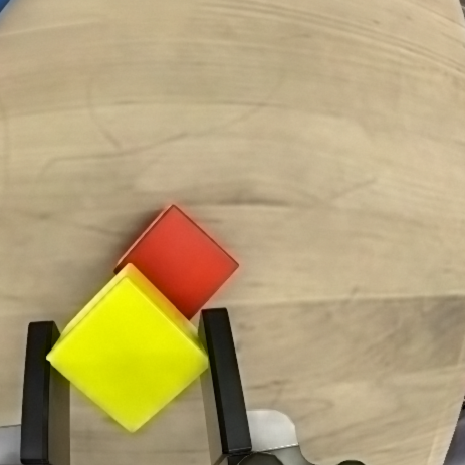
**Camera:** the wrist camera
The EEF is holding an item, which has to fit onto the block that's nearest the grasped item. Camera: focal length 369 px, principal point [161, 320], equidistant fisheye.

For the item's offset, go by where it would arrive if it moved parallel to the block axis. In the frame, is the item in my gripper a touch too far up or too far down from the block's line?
down
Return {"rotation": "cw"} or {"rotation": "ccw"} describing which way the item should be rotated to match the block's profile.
{"rotation": "ccw"}
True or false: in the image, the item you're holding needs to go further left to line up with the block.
False
